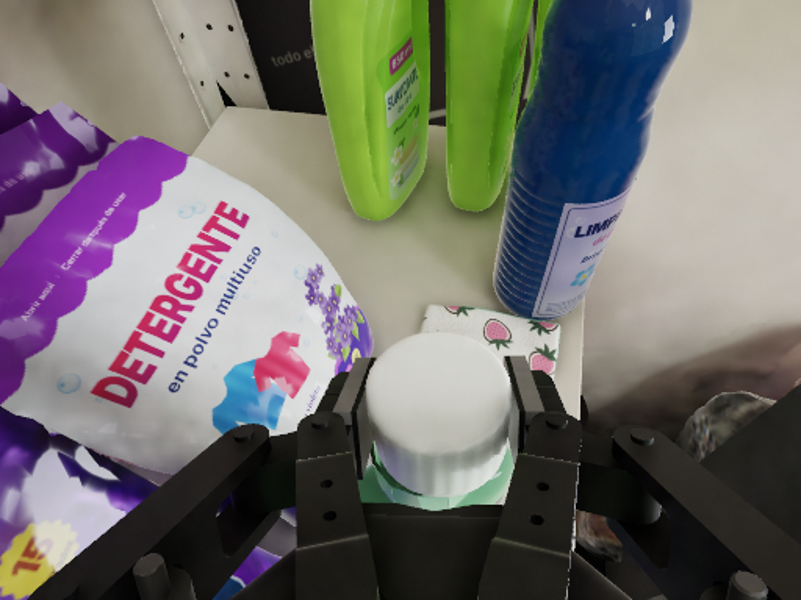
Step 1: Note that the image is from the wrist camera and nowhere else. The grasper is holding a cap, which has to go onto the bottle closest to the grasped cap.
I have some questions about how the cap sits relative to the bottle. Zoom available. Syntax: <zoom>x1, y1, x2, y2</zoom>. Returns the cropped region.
<zoom>300, 310, 570, 580</zoom>
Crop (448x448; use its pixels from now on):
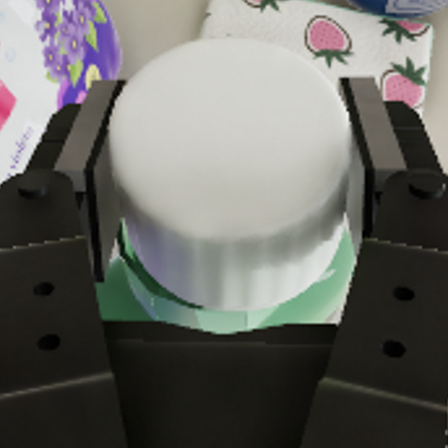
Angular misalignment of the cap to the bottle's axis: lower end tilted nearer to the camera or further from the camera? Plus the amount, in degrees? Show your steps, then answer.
Lower end at x=233, y=208
30 mm back along its center line: x=229, y=136
If it were straight, that would be at x=232, y=146
The difference has a component of 10.3 px further from the camera
At about 5.32 px/mm, that's 10.3 / 5.32 = 1.9 mm
Its back end leans asin(1.9 / 30) = 4° that way, so its lower end points nearer to the camera
So: 4° nearer
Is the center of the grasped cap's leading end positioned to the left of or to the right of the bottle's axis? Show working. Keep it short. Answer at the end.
Lower end at x=233, y=208, bottle at x=203, y=214
Gap along the axis ≈ 3.2 mm
Pushed straight on, it lands at x=233, y=214
Its miss has a component of 29.7 px to the right
Scale that way ≈ 4.91 px/mm
Offset = 29.7 / 4.91 = 6.0 mm
So: right
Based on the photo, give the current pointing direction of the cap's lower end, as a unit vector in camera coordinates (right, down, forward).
[0.08, 0.63, 0.78]
